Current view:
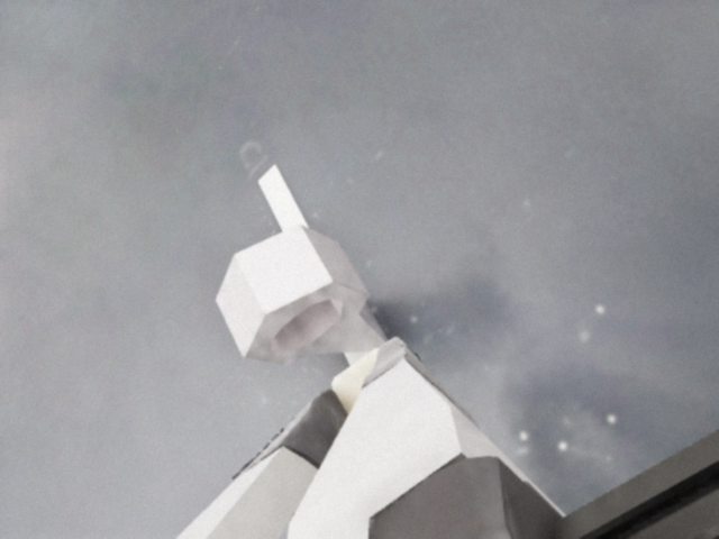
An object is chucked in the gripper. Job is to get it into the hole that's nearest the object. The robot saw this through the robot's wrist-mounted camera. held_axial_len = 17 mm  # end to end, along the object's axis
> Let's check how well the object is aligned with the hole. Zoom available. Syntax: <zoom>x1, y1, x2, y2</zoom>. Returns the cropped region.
<zoom>250, 200, 430, 380</zoom>
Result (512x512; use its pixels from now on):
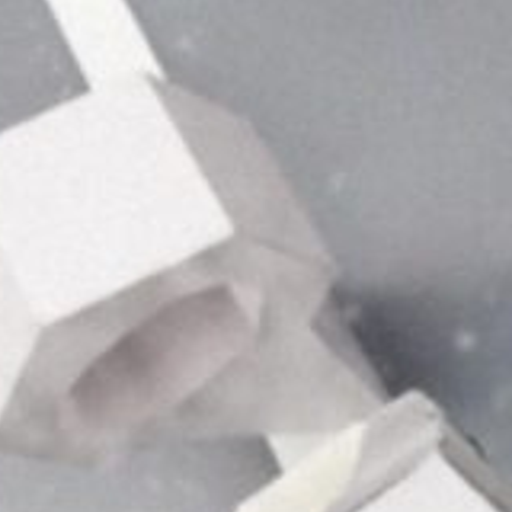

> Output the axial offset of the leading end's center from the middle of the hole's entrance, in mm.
16.1 mm

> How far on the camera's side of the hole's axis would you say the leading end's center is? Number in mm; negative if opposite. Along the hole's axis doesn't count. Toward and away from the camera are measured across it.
4.6

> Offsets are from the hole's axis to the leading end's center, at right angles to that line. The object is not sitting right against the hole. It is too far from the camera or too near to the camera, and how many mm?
Too near to the camera, by 4.6 mm.

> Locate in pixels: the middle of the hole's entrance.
[163, 360]

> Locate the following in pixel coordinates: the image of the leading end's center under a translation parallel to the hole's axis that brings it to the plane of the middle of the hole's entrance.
[215, 302]

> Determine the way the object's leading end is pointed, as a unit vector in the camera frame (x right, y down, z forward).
[-0.52, -0.82, 0.26]

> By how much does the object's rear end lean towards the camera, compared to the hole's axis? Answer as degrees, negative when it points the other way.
-13

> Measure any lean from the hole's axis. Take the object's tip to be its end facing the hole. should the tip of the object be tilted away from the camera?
yes

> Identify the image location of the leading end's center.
[305, 463]

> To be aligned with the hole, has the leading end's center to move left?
yes

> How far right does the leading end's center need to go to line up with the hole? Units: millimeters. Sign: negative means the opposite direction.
-6.0
